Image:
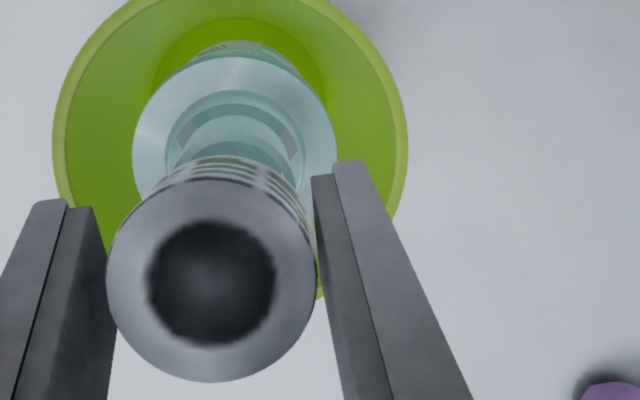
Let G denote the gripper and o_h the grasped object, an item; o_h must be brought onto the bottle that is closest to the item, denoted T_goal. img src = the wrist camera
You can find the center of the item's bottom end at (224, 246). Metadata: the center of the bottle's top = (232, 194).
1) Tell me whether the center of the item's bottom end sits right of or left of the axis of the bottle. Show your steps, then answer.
Leading end at (224, 246), bottle at (232, 194)
Gap along the axis ≈ 7.5 mm
Pushed straight on, it lands at (225, 232)
Its miss has a component of 8.2 px left
Scale that way ≈ 6.36 px/mm
Offset = 8.2 / 6.36 = 1.3 mm
=> left
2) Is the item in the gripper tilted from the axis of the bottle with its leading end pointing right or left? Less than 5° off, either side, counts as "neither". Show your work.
Leading end at (224, 246)
20 mm back along its center line: (213, 277)
If it were straight, that would be at (219, 294)
The difference has a component of 5.7 px left
At about 8.18 px/mm, that's 5.7 / 8.18 = 0.7 mm
Its back end leans asin(0.7 / 20) = 2° that way, so its leading end points right
=> neither
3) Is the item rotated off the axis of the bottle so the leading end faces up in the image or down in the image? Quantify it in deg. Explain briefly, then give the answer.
Leading end at (224, 246)
20 mm back along its center line: (213, 277)
If it were straight, that would be at (219, 294)
The difference has a component of 16.4 px up in the image
At about 7.66 px/mm, that's 16.4 / 7.66 = 2.1 mm
Its back end leans asin(2.1 / 20) = 6° that way, so its leading end points down in the image
=> down, 6°
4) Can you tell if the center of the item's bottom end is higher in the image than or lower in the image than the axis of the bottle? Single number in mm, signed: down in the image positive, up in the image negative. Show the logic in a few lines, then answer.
Leading end at (224, 246), bottle at (232, 194)
Gap along the axis ≈ 7.5 mm
Pushed straight on, it lands at (225, 232)
Its miss has a component of 37.8 px down in the image
Scale that way ≈ 6.11 px/mm
Offset = 37.8 / 6.11 = 6.2 mm
=> 6.2
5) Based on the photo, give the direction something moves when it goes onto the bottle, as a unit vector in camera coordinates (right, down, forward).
[-0.10, -0.23, 0.97]
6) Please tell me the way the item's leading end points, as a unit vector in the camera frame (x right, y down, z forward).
[-0.06, -0.13, 0.99]
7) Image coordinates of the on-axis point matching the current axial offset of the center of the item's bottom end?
(231, 206)
